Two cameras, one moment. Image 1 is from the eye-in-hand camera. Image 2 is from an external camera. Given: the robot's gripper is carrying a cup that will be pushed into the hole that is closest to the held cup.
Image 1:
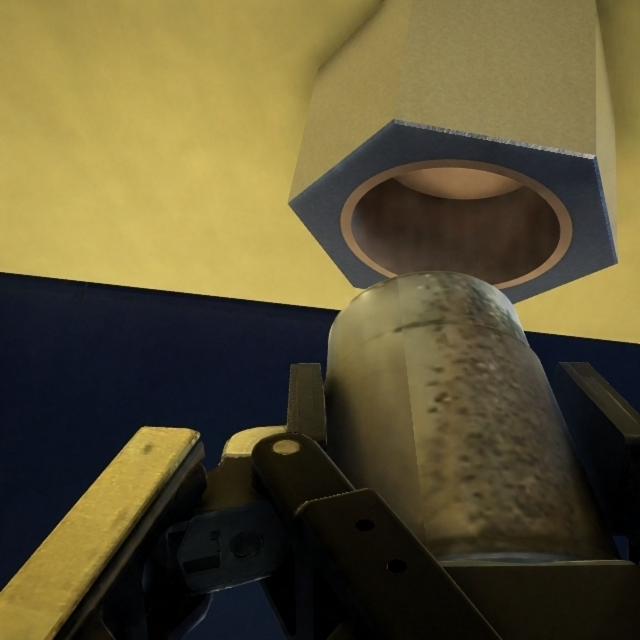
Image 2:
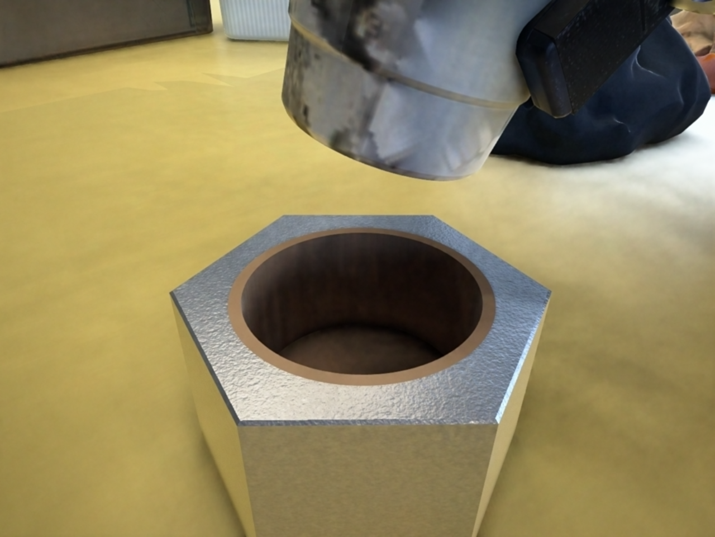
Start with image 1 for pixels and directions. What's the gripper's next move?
Swing the cup's back end 12° left and 12° away from the camera, pivoting on its leading end. Shift the cup 6 mm right and 10 mm away from the camera. Then push it straight in.
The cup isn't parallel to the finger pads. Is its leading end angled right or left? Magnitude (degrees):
1° left
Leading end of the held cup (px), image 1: (421, 332)
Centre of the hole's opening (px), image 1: (452, 235)
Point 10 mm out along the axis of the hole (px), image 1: (449, 264)
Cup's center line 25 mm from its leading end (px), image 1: (433, 414)
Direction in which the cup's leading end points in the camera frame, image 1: [-0.02, -0.77, 0.64]
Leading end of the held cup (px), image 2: (382, 132)
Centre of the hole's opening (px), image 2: (362, 290)
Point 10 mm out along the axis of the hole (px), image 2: (362, 257)
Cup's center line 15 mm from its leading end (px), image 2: (404, 68)
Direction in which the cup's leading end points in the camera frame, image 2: [-0.30, 0.79, 0.54]
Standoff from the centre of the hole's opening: 38 mm
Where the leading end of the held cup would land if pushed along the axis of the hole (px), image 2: (377, 267)
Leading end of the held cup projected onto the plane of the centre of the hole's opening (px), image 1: (434, 213)
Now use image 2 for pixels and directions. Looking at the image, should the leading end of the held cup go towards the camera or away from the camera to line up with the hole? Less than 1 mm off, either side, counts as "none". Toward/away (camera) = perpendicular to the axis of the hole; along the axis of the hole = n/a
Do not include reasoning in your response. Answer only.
Towards
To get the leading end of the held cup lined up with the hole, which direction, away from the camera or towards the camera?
Towards
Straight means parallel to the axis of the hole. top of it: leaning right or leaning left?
right
